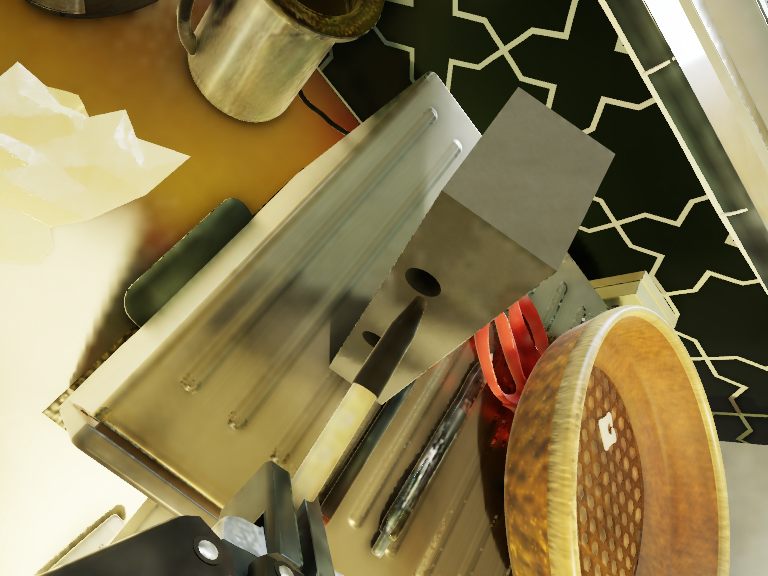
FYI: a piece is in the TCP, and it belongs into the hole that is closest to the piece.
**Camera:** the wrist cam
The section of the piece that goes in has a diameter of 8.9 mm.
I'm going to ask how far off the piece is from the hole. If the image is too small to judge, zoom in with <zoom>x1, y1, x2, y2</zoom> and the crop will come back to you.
<zoom>340, 230, 490, 380</zoom>
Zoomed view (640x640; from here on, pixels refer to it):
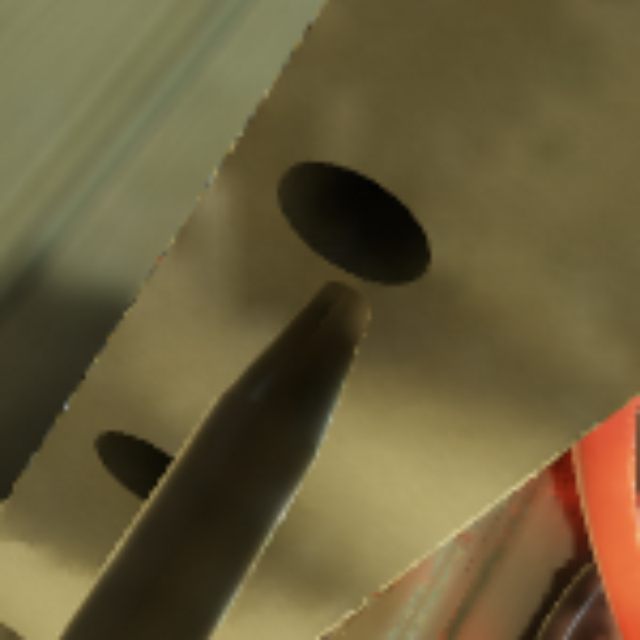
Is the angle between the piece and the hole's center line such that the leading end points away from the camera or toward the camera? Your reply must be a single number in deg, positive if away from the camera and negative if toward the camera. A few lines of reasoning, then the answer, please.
If it were straight, the piece would be seen about 59° from end-on
It's seen about 67° from end-on
Its back end leans 67 - 59 = 8° away from the camera, so its leading end points toward the camera
=> -8
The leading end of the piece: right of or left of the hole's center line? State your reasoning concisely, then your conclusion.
Leading end at (349, 295), hole at (352, 224)
Gap along the axis ≈ 5.1 mm
Pushed straight in, it lands at (381, 246)
Its miss has a component of 36.2 px right
Scale that way ≈ 13.34 px/mm
Offset = 36.2 / 13.34 = 2.7 mm
=> Right
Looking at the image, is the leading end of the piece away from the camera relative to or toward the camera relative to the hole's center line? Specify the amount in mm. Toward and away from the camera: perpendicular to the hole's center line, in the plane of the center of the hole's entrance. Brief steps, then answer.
Leading end at (349, 295), hole at (352, 224)
Gap along the axis ≈ 5.1 mm
Pushed straight in, it lands at (381, 246)
Its miss has a component of 2.9 px away from the camera
Scale that way ≈ 7.09 px/mm
Offset = 2.9 / 7.09 = 0.4 mm
=> 0.4 mm away
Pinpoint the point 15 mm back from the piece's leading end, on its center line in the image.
(246, 460)
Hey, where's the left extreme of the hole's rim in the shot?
(280, 176)
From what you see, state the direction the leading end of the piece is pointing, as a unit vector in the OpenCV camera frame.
[0.52, -0.77, 0.37]
